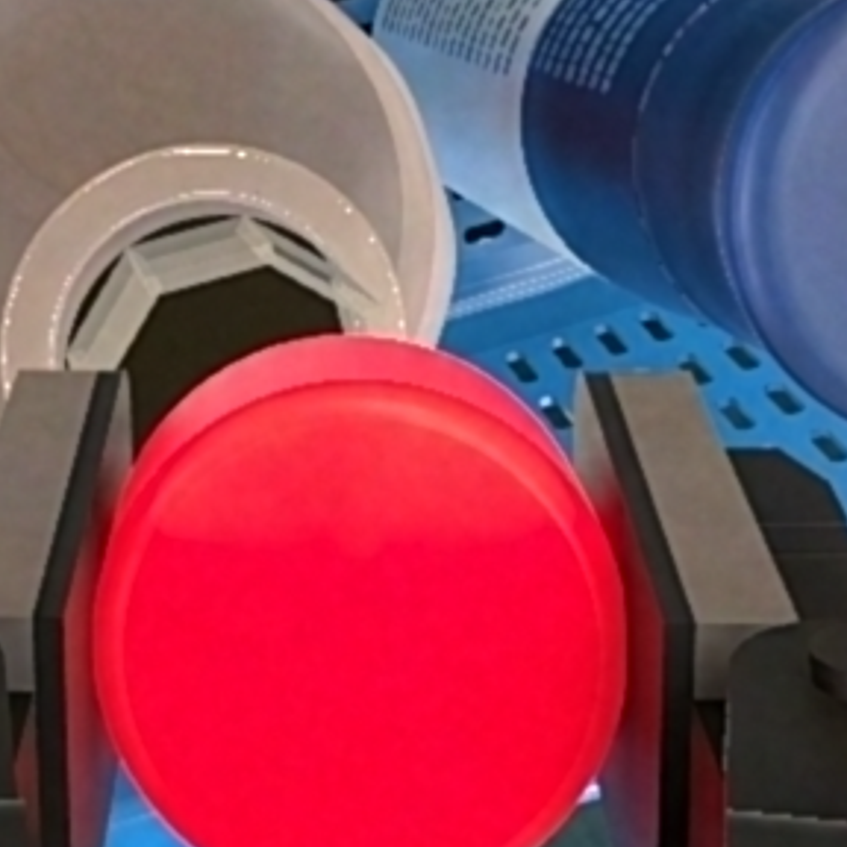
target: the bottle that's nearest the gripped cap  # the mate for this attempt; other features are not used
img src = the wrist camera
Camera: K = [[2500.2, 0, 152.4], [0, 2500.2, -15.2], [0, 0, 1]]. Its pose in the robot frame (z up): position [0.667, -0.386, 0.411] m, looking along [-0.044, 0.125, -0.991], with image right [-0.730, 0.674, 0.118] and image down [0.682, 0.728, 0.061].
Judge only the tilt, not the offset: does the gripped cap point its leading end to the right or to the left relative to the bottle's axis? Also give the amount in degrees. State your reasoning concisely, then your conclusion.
Leading end at [350, 570]
10 mm back along its center line: [356, 618]
If it were straight, that would be at [385, 621]
The difference has a component of 28.0 px to the left
At about 17.33 px/mm, that's 28.0 / 17.33 = 1.6 mm
Its tail end leans asin(1.6 / 10) = 9° that way, so its leading end points to the right
Answer: right, 9°
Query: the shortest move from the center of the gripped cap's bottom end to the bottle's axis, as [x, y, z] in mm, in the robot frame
[-1.0, -4.0, 0.0]
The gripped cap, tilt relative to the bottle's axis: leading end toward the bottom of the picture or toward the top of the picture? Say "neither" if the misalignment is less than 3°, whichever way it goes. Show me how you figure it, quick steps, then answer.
Leading end at [350, 570]
10 mm back along its center line: [356, 618]
If it were straight, that would be at [385, 621]
The difference has a component of 3.5 px toward the top of the picture
At about 17.31 px/mm, that's 3.5 / 17.31 = 0.2 mm
Its tail end leans asin(0.2 / 10) = 1° that way, so its leading end points toward the bottom of the picture
Answer: neither
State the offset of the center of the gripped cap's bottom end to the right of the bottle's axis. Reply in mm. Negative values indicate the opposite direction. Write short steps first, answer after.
Leading end at [350, 570], bottle at [248, 409]
Gap along the axis ≈ 27.2 mm
Pushed straight on, it lands at [275, 458]
Its miss has a component of 27.5 px to the right
Scale that way ≈ 13.84 px/mm
Offset = 27.5 / 13.84 = 2.0 mm
Answer: 2.0
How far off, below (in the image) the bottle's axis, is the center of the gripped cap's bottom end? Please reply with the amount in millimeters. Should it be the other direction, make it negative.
3.6
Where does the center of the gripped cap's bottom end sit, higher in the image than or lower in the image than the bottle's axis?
lower
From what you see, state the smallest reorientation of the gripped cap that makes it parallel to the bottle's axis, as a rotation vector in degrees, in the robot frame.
[-7, -6, 0]
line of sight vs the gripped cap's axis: 16°
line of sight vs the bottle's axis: 16°
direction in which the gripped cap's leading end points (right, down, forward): [0.04, -0.04, 1.00]
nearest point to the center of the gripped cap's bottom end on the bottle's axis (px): [318, 512]
